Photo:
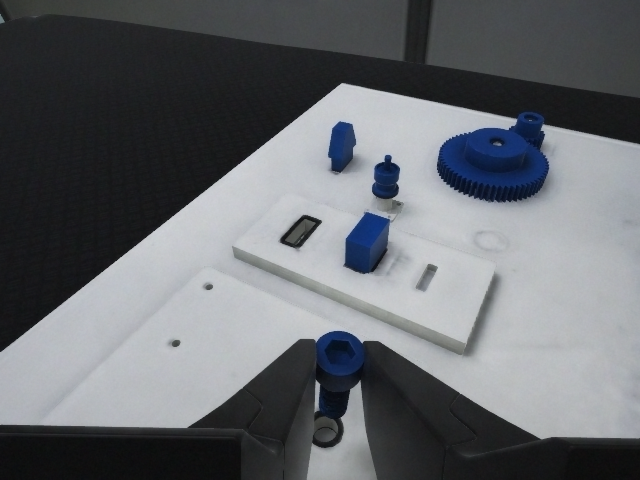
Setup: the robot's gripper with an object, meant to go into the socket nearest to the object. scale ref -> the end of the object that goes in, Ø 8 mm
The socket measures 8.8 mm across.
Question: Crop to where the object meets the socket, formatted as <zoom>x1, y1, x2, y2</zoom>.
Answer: <zoom>250, 300, 430, 480</zoom>
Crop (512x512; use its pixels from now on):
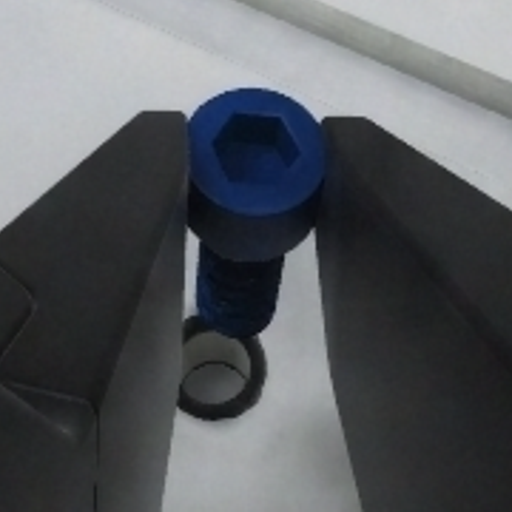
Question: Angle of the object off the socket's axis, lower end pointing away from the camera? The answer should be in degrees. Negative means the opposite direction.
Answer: 1
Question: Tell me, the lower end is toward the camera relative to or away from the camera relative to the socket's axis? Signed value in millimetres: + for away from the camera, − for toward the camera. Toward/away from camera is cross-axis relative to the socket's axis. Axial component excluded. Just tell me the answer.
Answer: -4.9
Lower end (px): (235, 301)
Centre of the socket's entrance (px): (212, 365)
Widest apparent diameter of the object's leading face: 82 px
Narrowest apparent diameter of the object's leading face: 77 px
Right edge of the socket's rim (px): (251, 363)
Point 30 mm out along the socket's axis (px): (205, 234)
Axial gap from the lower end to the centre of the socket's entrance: 25.5 mm
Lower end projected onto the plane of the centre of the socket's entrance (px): (238, 407)
